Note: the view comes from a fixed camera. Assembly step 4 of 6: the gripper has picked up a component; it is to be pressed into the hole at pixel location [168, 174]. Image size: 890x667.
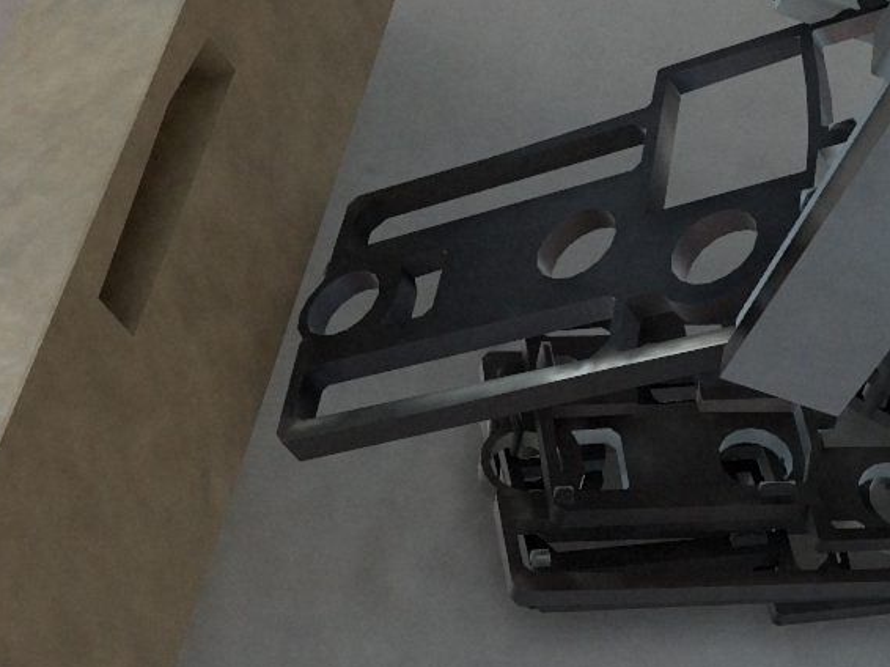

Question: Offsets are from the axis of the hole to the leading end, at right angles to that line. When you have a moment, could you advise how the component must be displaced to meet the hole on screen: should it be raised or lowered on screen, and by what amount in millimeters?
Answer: Raised, 20.9 mm
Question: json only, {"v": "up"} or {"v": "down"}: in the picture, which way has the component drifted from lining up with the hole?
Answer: {"v": "down"}
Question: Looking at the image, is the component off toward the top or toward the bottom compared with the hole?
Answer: It's off toward the bottom of the image.
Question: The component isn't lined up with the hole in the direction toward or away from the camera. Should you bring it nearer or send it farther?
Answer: Nearer
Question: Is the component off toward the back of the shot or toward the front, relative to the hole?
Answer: Toward the back
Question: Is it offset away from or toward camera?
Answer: Away
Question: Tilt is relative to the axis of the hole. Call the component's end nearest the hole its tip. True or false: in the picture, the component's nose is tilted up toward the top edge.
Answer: False
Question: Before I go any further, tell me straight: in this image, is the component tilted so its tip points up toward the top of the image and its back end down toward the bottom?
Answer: No
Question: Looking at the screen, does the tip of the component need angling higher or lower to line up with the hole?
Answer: Higher
